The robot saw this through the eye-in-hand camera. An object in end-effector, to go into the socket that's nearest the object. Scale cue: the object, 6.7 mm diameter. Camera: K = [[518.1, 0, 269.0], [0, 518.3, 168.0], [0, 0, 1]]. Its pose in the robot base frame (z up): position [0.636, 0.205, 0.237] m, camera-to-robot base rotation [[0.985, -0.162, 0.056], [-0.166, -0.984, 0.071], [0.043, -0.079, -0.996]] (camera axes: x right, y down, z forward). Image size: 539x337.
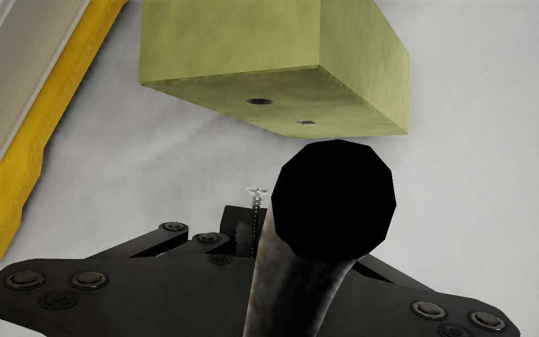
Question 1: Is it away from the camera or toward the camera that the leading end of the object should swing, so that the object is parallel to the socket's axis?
away

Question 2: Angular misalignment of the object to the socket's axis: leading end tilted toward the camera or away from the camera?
toward

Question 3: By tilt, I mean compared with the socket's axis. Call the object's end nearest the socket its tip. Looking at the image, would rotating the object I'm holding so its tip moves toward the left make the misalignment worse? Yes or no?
No

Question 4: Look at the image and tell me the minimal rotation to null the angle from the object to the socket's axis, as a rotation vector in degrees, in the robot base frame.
[-10, 2, 4]

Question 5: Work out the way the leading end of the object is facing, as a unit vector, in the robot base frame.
[0.26, 0.95, 0.17]

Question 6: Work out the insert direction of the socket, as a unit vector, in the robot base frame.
[0.20, 0.98, 0.00]

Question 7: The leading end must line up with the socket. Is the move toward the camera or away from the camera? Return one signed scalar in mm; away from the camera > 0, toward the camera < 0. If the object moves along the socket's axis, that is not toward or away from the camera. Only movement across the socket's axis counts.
2.2
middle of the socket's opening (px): (260, 101)
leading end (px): (257, 189)
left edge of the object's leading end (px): (246, 187)
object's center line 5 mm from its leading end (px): (256, 205)
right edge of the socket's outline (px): (273, 102)
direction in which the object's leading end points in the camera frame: [0.10, -0.99, -0.09]
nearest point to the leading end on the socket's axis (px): (257, 189)
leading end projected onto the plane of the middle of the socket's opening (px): (260, 100)
